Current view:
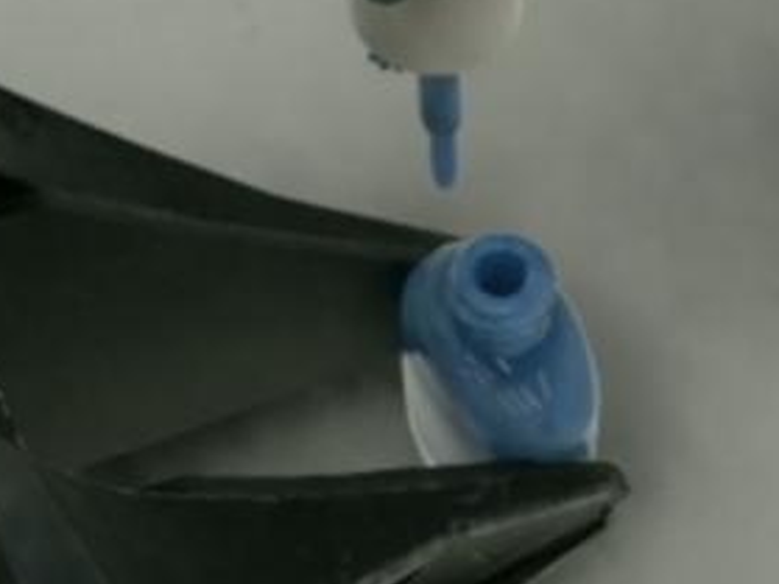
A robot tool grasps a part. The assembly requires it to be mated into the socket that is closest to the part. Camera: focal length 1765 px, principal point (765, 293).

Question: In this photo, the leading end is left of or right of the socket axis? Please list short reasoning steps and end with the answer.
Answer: Leading end at (445, 185), socket at (500, 272)
Gap along the axis ≈ 6.9 mm
Pushed straight in, it lands at (446, 216)
Its miss has a component of 53.4 px left
Scale that way ≈ 8.61 px/mm
Offset = 53.4 / 8.61 = 6.2 mm
=> left

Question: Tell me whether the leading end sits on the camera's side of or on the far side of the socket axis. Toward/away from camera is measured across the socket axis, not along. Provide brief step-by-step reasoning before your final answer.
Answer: Leading end at (445, 185), socket at (500, 272)
Gap along the axis ≈ 6.9 mm
Pushed straight in, it lands at (446, 216)
Its miss has a component of 57.3 px away from the camera
Scale that way ≈ 7.4 px/mm
Offset = 57.3 / 7.4 = 7.7 mm
=> far side

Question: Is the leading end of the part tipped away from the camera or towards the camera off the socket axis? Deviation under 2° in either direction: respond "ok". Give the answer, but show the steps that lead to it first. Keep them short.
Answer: If it were straight, the part would be seen about 31° from end-on
It's seen about 31° from end-on
Its top leans 31 - 31 = 0°
=> ok
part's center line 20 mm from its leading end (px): (440, 87)
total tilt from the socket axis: 1°
